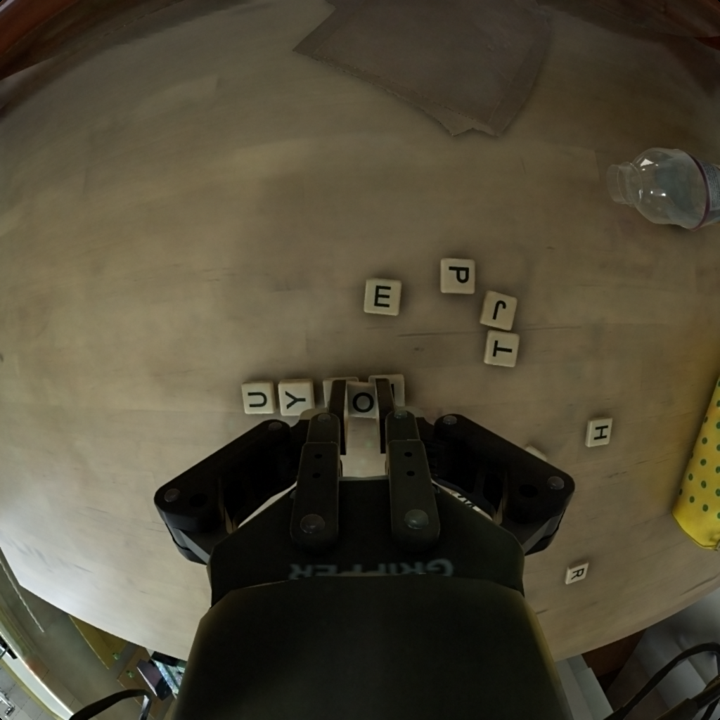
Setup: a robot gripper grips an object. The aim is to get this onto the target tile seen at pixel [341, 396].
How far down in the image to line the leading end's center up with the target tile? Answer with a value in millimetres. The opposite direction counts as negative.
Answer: +0.3
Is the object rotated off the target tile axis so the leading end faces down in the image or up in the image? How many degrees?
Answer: up, 14°
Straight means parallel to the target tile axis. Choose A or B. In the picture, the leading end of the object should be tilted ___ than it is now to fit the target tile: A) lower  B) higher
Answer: A
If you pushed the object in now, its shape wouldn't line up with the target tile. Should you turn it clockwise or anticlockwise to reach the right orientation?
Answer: Turn it anticlockwise.
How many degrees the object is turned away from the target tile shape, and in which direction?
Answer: 8° clockwise
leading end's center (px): (362, 398)
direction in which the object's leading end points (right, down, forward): [0.03, -0.37, 0.93]
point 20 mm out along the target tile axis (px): (336, 406)
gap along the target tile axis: 5.2 mm
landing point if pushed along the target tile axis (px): (363, 395)
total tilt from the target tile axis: 14°
